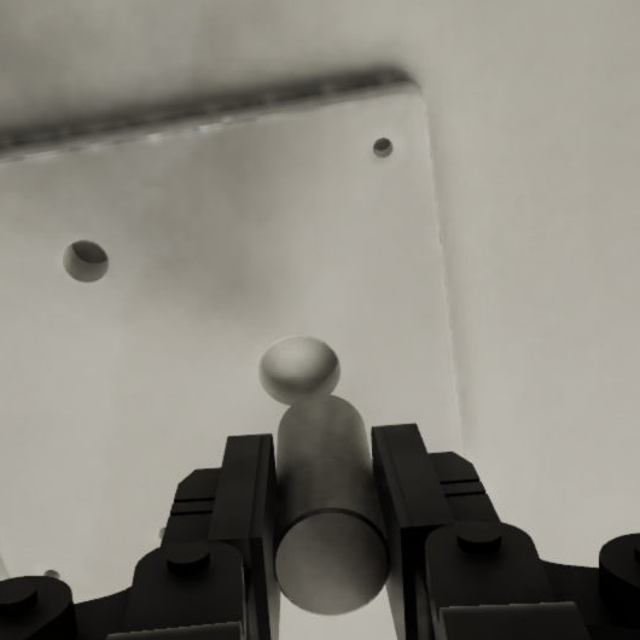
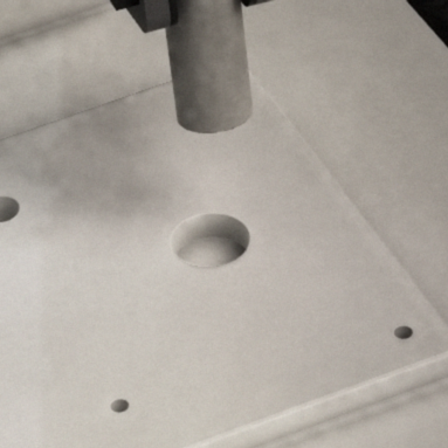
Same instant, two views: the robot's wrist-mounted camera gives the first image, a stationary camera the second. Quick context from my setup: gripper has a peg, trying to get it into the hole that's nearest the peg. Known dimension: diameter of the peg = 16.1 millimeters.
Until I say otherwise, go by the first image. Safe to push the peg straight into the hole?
No. Swing the peg's rear end 13° away from the camera, pivoting on its leading end. Move the peg 4.1 mm left and 4.2 mm away from the camera. Then push it straight in.

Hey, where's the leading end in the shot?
x=321, y=435

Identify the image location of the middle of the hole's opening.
x=299, y=371

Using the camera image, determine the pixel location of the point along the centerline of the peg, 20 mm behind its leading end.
x=325, y=478

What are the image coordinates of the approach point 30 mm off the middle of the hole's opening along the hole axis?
x=299, y=452

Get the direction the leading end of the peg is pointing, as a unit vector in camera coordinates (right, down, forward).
[-0.01, -0.25, 0.97]

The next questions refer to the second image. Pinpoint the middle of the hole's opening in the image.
x=209, y=239

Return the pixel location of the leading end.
x=215, y=116

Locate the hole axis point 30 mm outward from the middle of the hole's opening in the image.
x=202, y=135

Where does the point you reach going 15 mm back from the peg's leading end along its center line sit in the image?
x=207, y=52

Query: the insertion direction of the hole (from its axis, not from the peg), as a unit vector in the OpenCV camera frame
[0.15, 0.67, 0.72]

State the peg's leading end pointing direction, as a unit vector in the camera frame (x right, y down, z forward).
[0.19, 0.82, 0.55]

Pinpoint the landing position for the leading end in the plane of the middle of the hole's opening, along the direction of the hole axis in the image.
x=222, y=222

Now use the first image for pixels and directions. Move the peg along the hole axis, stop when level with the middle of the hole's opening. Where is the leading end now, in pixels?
x=317, y=353

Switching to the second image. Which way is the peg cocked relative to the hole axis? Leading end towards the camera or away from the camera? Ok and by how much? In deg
13° towards

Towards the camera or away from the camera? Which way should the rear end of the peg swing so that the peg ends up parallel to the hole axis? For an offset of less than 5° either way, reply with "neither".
towards
